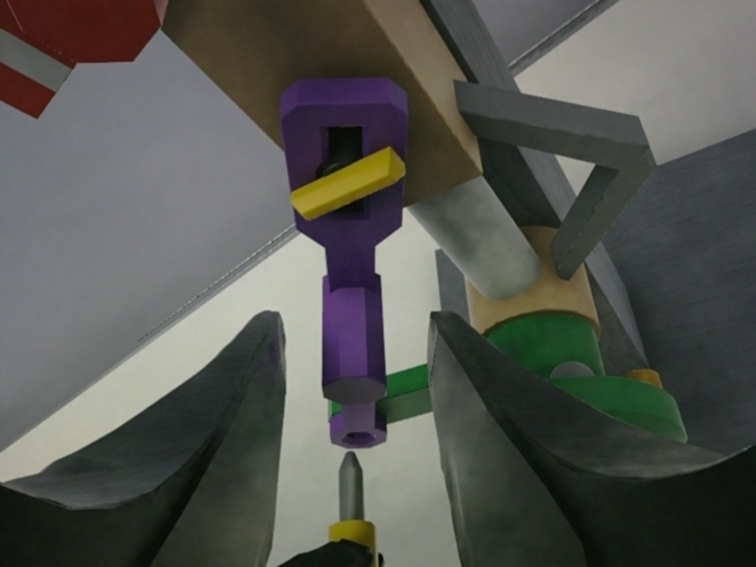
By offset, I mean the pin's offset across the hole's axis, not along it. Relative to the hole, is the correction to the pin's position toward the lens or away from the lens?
Away from the lens
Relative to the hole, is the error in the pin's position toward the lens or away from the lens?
Toward the lens
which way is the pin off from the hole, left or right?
left
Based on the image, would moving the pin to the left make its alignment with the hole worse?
Yes
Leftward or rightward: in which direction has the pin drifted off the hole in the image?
Leftward
